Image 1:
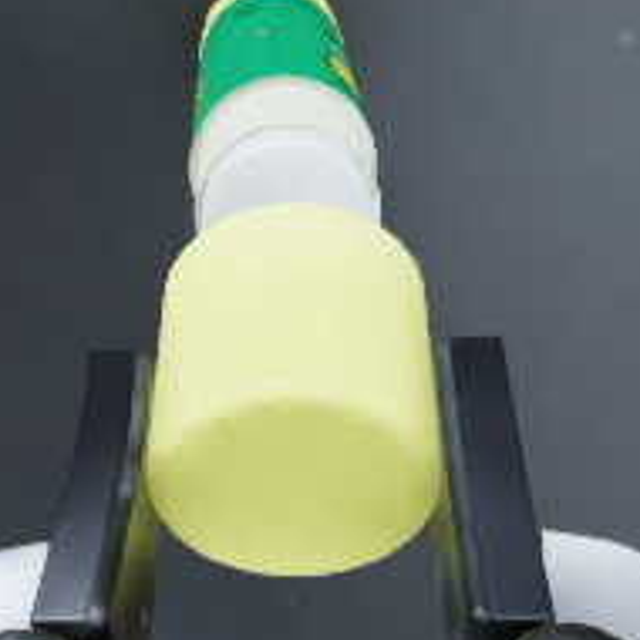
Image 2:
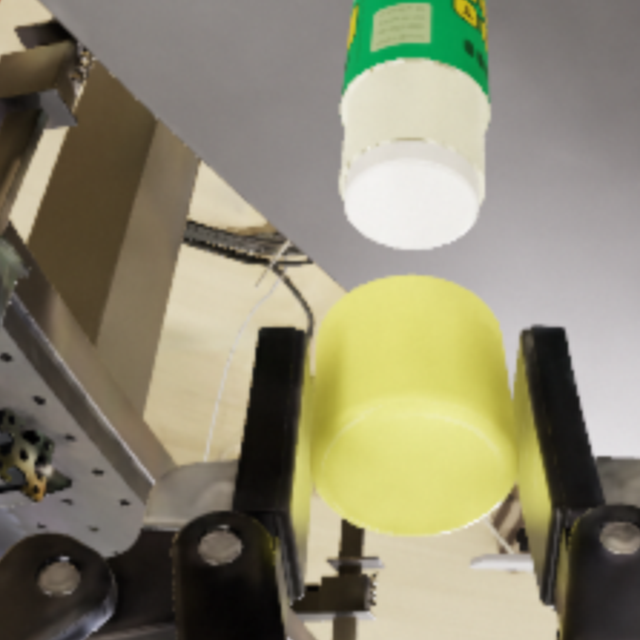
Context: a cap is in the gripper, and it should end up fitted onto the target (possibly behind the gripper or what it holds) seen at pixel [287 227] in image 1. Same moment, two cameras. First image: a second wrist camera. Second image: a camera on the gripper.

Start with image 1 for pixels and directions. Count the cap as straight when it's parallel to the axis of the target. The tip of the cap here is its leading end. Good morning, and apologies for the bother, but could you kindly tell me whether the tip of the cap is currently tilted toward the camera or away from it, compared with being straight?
Toward

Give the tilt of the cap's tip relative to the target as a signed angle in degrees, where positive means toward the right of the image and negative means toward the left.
+3.9°

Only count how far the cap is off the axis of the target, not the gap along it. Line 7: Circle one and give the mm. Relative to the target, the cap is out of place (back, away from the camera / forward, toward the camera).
Forward, toward the camera, 1.6 mm

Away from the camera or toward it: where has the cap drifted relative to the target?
Toward it
